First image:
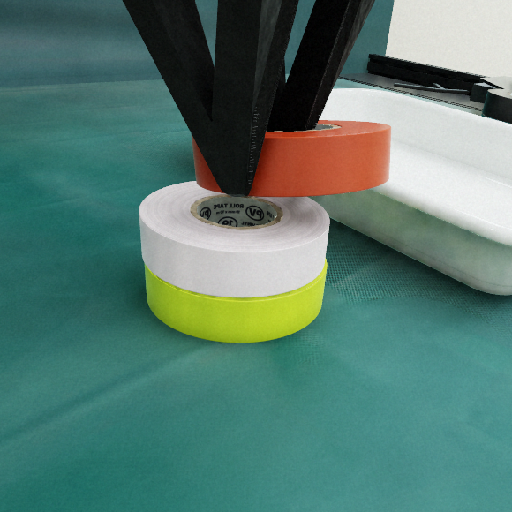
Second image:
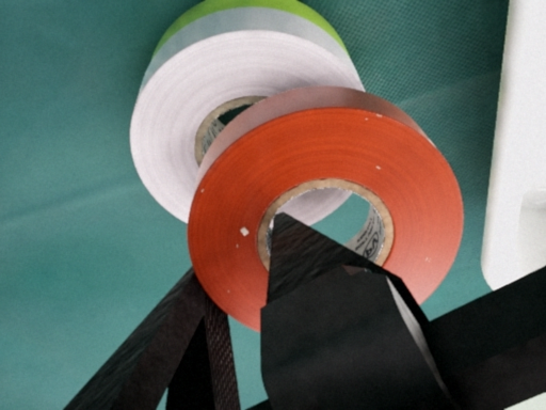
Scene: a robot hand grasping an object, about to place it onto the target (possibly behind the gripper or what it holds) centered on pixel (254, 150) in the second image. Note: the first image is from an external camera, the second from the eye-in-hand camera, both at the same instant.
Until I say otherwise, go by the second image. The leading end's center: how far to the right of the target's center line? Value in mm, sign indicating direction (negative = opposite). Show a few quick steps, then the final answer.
Leading end at [317, 206], target at [254, 150]
Gap along the axis ≈ 15.5 mm
Pushed straight on, it lands at [311, 176]
Its miss has a component of 52.6 px to the right
Scale that way ≈ 3.12 px/mm
Offset = 52.6 / 3.12 = 16.9 mm
So: 16.9

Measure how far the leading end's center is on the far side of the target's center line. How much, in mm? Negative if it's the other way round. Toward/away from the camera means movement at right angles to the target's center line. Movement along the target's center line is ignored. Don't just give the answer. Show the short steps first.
The second image: leading end at [317, 206], target at [254, 150]
The first image: leading end at [293, 178], target at [237, 209]
Let g be the gap along the axis, d the offset away from the second image's camera, and s the offset to the right in the second image
s ≈ 16.9 mm
In the second image it looks 18.3 mm out along the axis: 0.55 g + 0.83 d - 0.08 s = 18.3
In the first image it looks 13.8 mm out along the axis: 0.93 g - 0.3 d + 0.2 s = 13.8
Solving: g = 15.5 mm, d = 13.4 mm
So: 13.4

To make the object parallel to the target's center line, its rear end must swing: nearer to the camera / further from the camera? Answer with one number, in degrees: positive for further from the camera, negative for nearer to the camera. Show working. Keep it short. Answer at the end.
If it were straight, the object would be seen about 41° from end-on
It's seen about 30° from end-on
Its rear end leans 41 - 30 = 11° nearer to the camera, so its leading end points further from the camera
So: 11

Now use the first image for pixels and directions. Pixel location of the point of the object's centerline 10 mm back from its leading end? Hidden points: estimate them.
[292, 151]

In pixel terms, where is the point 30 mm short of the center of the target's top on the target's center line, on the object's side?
[239, 134]

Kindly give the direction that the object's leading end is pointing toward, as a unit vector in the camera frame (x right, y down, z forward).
[0.01, 0.91, 0.40]

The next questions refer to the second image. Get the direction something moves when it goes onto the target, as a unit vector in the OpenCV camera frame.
[-0.07, -0.63, 0.77]

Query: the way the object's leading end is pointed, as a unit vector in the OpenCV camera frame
[-0.03, -0.48, 0.87]

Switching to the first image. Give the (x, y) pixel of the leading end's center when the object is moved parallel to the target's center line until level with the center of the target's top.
[290, 215]

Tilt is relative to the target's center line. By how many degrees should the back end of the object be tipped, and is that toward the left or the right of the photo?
7°, toward the right.

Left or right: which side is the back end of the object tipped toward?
Left

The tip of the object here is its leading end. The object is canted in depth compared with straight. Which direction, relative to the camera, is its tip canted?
Toward the camera

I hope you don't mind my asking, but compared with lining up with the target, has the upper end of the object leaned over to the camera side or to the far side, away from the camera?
Far side
